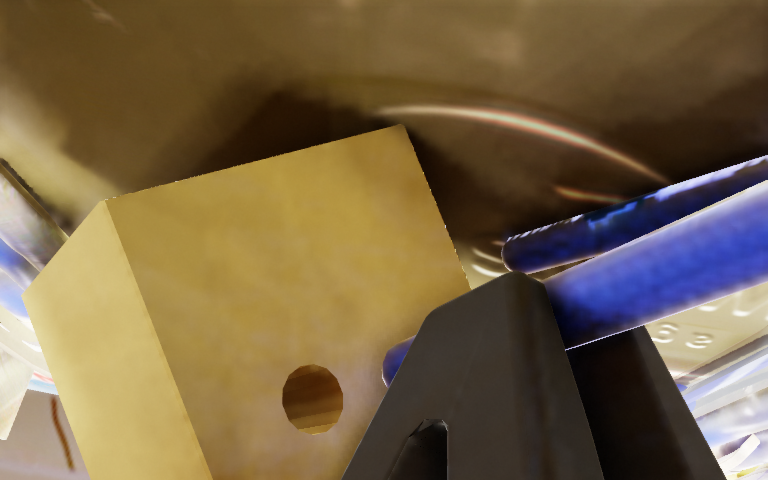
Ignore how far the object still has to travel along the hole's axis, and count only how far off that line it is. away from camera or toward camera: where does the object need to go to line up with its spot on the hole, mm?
toward camera, 9.9 mm

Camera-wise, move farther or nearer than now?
Nearer

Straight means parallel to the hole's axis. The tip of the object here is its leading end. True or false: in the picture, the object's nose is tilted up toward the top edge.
False

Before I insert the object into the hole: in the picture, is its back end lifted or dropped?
Lifted

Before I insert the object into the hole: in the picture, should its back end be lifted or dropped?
Dropped

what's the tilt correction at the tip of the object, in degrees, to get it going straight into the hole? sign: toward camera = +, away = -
-2°

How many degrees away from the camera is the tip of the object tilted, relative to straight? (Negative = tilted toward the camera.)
-2°
